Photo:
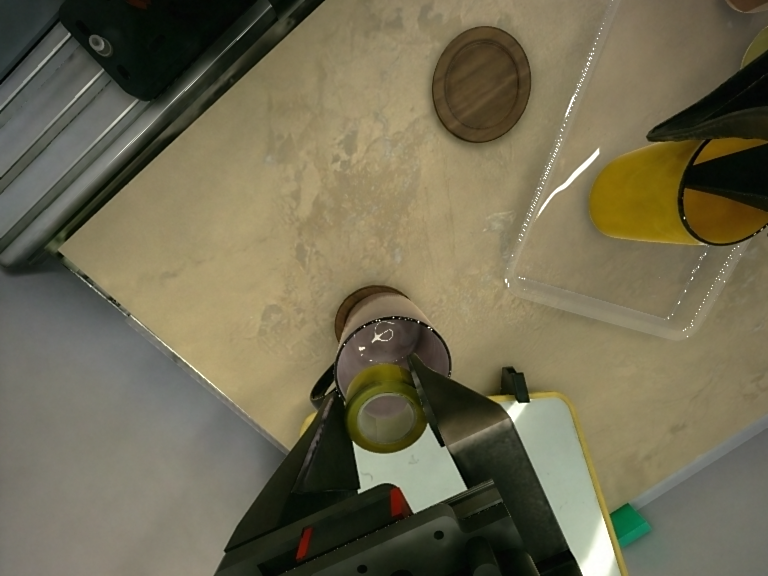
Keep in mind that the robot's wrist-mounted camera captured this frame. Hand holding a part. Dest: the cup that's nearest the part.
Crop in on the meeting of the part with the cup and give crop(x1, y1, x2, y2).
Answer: crop(230, 200, 520, 490)
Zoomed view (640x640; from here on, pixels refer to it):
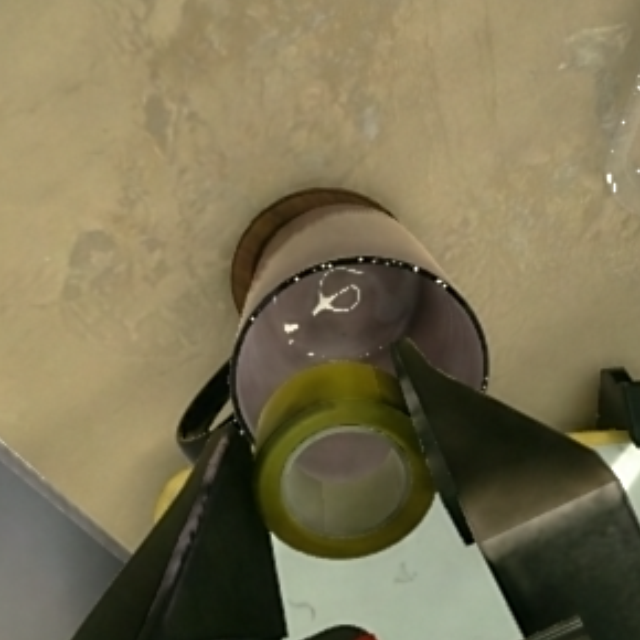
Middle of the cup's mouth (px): [361, 378]
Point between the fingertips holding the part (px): [333, 425]
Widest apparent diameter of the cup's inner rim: 246 px
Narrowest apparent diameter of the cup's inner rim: 216 px
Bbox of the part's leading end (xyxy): [256, 361, 424, 508]
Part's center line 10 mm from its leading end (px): [344, 462]
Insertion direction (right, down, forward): [-0.08, -0.23, 0.97]
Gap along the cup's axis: 37.5 mm
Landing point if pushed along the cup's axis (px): [332, 367]
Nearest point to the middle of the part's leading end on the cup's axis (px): [376, 451]
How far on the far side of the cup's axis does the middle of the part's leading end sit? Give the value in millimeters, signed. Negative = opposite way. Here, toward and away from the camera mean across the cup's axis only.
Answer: -6.4
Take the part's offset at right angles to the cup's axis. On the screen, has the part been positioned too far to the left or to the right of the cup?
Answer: It has been positioned too far to the left.
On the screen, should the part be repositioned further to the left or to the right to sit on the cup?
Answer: It should be repositioned further to the right.
